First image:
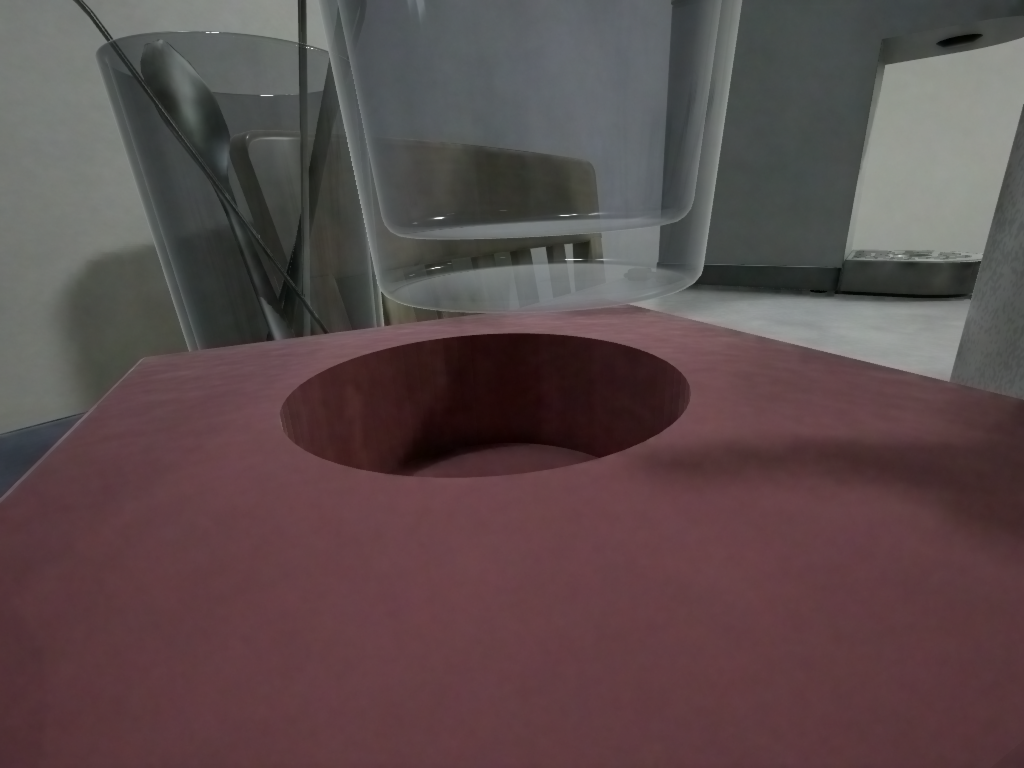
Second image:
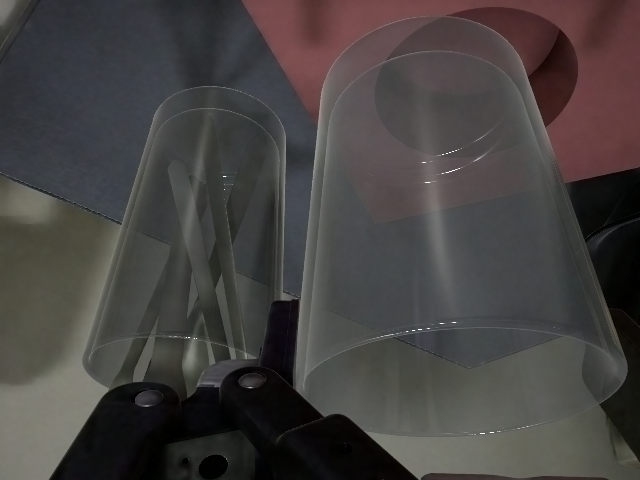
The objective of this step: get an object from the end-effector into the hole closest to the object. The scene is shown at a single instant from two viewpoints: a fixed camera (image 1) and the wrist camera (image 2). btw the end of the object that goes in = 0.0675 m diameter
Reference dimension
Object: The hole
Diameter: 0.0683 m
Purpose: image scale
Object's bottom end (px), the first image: [537, 282]
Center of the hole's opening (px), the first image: [487, 379]
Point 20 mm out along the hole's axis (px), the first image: [480, 264]
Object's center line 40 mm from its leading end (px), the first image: [529, 58]
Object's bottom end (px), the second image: [420, 96]
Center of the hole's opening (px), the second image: [473, 92]
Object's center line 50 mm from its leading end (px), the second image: [435, 225]
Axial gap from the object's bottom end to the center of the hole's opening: 14 mm
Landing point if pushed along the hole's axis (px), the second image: [418, 67]
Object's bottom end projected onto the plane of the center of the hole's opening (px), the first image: [539, 346]

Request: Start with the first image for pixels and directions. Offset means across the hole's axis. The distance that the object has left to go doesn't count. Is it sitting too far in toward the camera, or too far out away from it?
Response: Too far out away from it

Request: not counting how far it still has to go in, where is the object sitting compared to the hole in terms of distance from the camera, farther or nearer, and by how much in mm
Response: farther, 21 mm

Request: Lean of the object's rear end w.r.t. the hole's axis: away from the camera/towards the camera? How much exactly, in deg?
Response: Towards, 1°

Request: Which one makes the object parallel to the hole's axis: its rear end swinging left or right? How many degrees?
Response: Right, 1°
